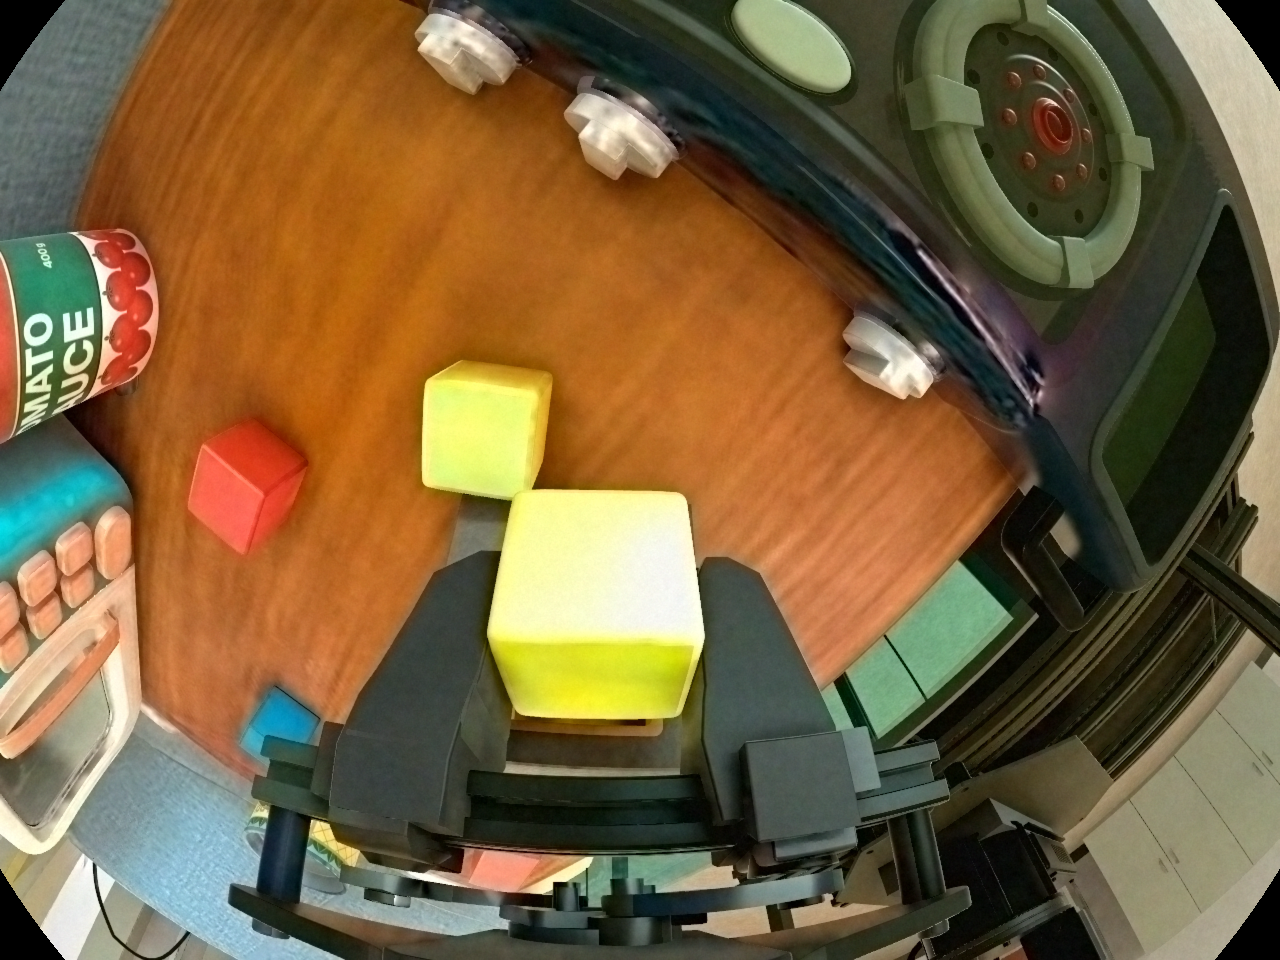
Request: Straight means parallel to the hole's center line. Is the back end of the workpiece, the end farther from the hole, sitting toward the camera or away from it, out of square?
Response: Away from it
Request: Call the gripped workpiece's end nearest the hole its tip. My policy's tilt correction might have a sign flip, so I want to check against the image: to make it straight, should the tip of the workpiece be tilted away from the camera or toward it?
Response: The tip should be tilted away from the camera.
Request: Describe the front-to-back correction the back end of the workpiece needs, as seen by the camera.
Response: Leaning toward the camera
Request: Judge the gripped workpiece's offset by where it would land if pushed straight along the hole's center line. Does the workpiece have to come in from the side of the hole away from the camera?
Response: No
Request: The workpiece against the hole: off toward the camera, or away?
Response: toward the camera
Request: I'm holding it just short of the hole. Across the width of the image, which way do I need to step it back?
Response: To the left.
